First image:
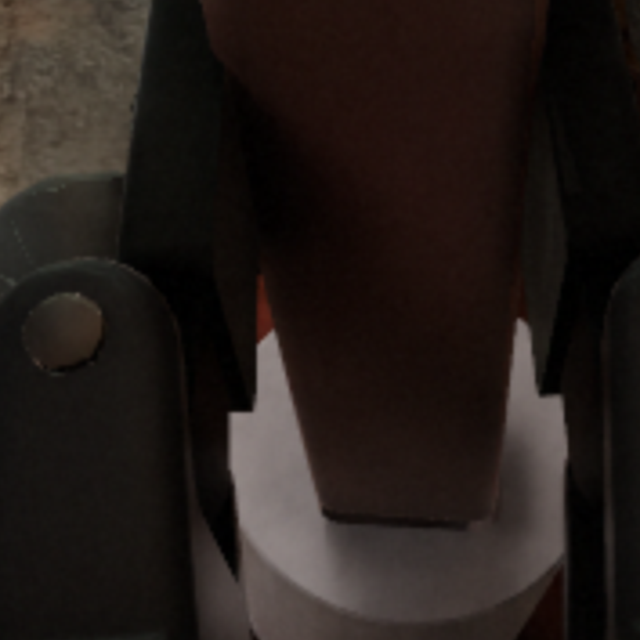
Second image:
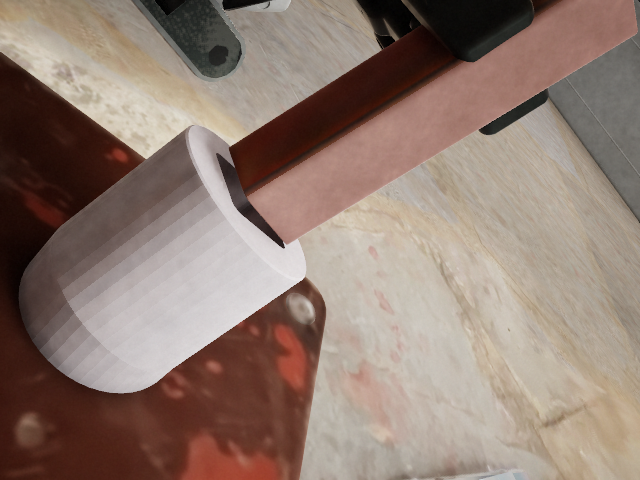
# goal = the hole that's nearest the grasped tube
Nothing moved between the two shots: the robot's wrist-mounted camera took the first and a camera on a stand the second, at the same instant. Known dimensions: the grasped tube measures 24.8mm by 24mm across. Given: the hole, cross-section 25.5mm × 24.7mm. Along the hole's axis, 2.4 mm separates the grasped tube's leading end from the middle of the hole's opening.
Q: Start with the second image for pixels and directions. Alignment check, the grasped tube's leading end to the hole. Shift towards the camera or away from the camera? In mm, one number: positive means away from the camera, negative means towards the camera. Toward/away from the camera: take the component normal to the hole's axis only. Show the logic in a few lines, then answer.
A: The second image: leading end at (257, 196), hole at (250, 200)
The first image: leading end at (412, 433), hole at (411, 441)
Let g be the gap along the axis, d the offset away from the second image's camera, and s the offset downward in the second image
s ≈ 0.1 mm
In the second image it looks 2.4 mm out along the axis: 0.97 g + 0.26 d = 2.4
In the first image it looks 1.1 mm out along the axis: 0.43 g - 0.76 d + 0.5 s = 1.1
Solving: g = 2.5 mm, d = 0.0 mm
Final answer: 0.0

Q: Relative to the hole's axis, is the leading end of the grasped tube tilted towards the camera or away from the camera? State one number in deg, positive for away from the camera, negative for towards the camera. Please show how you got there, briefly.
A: If it were straight, the grasped tube would be seen about 76° from end-on
It's seen about 80° from end-on
Its tail end leans 80 - 76 = 4° away from the camera, so its leading end points towards the camera
Final answer: -4

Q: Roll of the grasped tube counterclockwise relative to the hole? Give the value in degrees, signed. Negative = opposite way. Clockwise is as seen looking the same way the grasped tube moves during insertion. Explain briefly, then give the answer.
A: Across its leading end, its midline runs from (235, 169) to (278, 221)
Matched to the hole, that would run from (235, 170) to (278, 219)
So it's rolled about 3° clockwise
Final answer: -3

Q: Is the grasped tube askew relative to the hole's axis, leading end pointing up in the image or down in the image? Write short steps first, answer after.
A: Leading end at (257, 196)
50 mm back along its center line: (412, 100)
If it were straight, that would be at (405, 88)
The difference has a component of 13.9 px down in the image
At about 3.75 px/mm, that's 13.9 / 3.75 = 3.7 mm
Its tail end leans asin(3.7 / 50) = 4° that way, so its leading end points up in the image
Final answer: up

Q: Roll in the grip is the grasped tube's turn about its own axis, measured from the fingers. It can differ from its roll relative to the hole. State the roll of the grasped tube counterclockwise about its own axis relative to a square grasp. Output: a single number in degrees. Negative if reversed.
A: -8
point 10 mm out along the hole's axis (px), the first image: (417, 409)
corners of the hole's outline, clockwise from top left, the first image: (328, 354), (499, 366), (501, 532), (315, 521)
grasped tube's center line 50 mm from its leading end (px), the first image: (400, 217)
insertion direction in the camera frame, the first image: [-0.10, 0.61, 0.78]
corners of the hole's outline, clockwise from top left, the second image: (214, 149), (264, 194), (287, 252), (234, 208)
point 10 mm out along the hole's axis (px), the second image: (278, 180)
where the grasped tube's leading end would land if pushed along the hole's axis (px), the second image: (251, 201)
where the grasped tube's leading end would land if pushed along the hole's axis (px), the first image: (410, 441)
